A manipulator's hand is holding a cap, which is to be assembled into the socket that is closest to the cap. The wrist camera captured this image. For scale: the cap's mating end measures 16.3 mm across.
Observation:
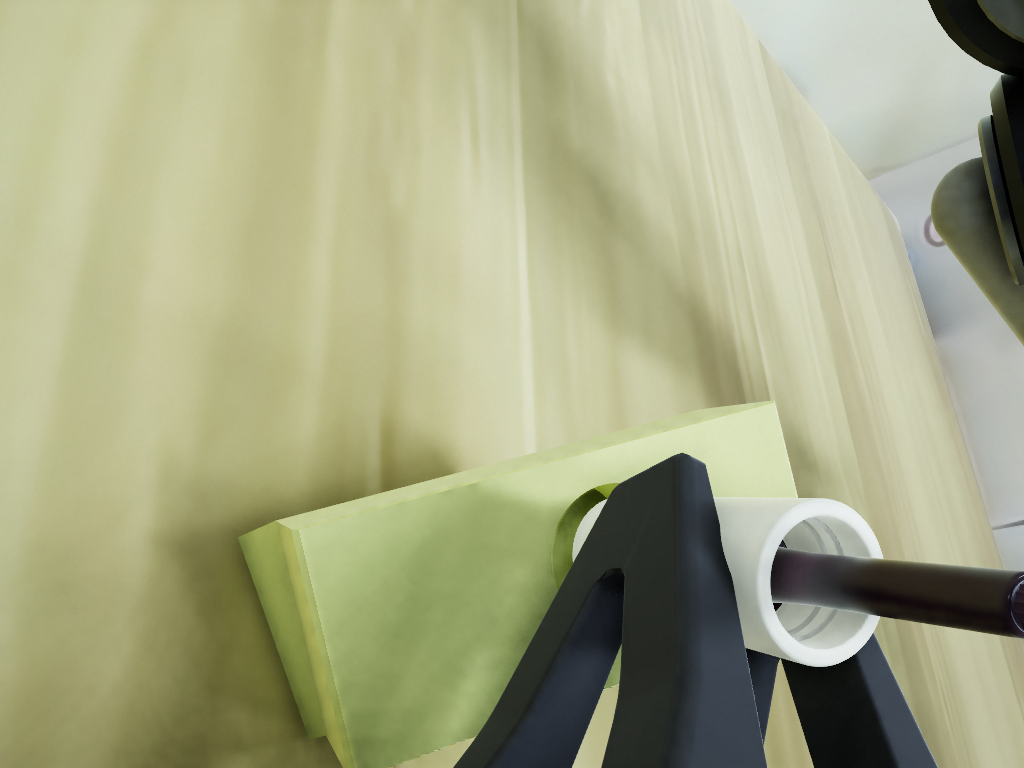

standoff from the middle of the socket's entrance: 0.1 cm
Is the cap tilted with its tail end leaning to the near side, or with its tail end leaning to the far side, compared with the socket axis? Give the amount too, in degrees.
5 degrees to the far side
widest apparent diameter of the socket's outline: 146 px
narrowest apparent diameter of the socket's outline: 131 px
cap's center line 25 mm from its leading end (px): (730, 568)
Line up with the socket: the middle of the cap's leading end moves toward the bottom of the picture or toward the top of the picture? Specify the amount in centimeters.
0.0 cm
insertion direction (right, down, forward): [-0.32, 0.09, 0.94]
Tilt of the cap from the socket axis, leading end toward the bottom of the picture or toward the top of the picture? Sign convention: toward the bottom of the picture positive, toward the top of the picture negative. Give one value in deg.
1
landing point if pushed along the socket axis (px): (618, 552)
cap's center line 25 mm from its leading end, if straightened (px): (713, 569)
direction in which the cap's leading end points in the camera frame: [-0.40, 0.09, 0.91]
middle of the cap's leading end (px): (621, 552)
